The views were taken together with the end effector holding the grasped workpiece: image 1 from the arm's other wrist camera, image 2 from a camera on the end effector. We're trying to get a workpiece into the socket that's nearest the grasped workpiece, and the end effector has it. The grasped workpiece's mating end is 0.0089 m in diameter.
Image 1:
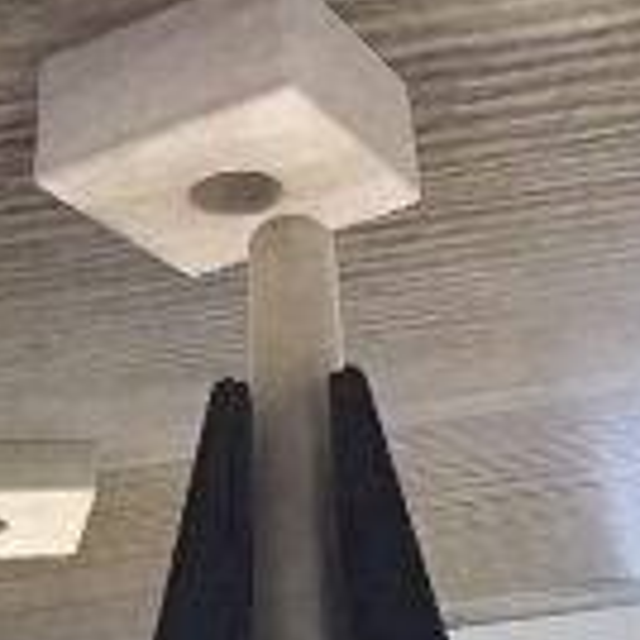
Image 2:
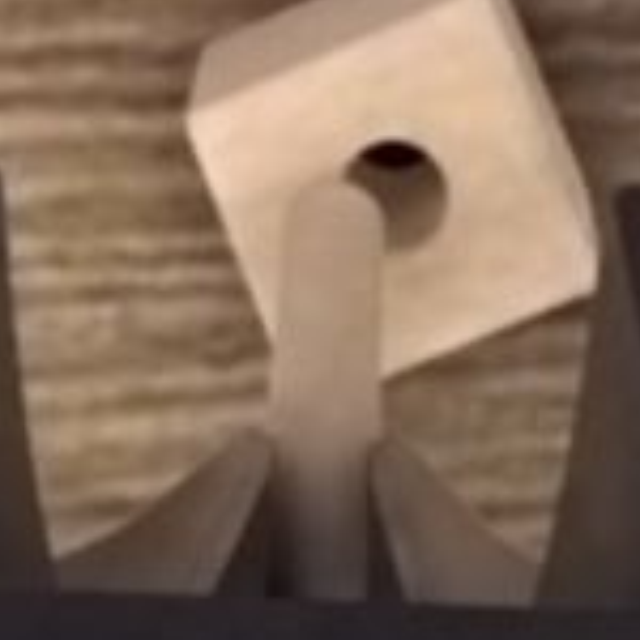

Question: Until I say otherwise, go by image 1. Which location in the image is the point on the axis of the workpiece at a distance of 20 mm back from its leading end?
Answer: (298, 402)
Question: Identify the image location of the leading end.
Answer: (291, 241)
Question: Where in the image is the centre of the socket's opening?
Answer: (236, 196)
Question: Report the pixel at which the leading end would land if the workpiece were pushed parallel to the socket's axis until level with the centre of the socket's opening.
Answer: (287, 195)
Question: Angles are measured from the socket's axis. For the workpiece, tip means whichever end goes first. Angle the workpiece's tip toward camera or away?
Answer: toward
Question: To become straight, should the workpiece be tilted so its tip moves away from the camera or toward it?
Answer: It should be tilted so its tip moves toward the camera.
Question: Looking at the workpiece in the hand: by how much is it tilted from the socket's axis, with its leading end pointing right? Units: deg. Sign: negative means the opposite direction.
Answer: +1
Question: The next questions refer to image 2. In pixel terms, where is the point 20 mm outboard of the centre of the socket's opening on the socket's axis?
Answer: (392, 332)
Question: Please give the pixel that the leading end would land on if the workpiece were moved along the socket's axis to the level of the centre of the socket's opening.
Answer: (336, 186)
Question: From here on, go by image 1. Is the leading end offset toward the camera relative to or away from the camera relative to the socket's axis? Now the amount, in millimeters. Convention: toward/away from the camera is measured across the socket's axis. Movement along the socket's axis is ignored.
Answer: 0 mm
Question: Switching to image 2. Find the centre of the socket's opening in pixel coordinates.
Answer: (393, 199)
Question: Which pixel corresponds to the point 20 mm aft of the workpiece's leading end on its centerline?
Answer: (320, 435)
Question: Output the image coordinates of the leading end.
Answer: (333, 218)
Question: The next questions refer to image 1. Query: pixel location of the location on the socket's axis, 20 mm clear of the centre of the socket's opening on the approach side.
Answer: (245, 382)
